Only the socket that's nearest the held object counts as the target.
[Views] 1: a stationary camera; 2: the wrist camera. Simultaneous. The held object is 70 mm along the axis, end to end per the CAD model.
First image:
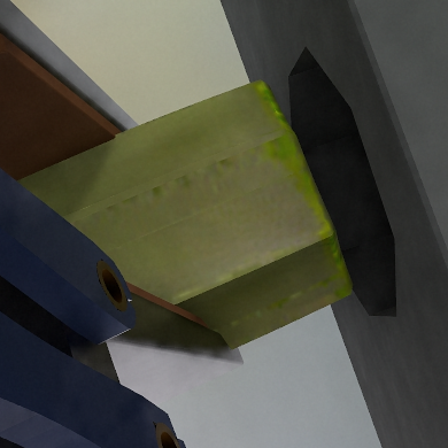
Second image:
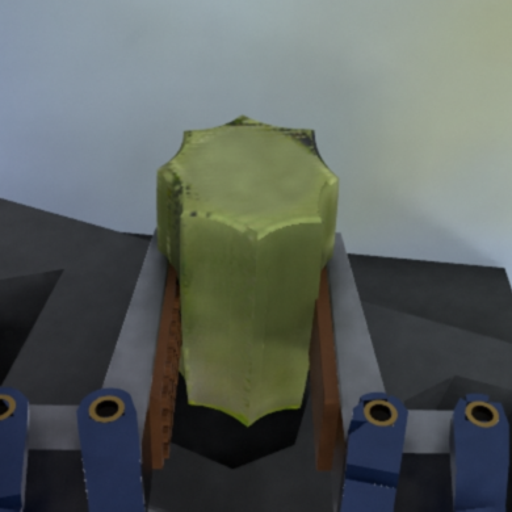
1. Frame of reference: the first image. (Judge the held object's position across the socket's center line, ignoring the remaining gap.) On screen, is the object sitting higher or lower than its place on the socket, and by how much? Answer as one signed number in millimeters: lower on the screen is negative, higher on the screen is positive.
+1.6 mm
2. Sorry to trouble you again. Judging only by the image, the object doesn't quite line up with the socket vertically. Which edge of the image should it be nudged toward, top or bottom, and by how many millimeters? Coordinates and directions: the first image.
Bottom, 1.6 mm
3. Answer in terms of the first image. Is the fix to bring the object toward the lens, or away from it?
Toward the lens, 5.2 mm.
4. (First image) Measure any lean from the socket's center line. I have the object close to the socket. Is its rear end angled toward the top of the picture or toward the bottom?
Bottom
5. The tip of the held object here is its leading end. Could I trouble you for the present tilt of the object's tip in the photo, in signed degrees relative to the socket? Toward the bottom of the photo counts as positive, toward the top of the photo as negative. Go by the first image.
-4°
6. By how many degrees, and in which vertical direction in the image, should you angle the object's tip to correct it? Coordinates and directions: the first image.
4° down
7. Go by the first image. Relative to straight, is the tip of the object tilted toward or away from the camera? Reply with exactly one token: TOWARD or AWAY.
TOWARD
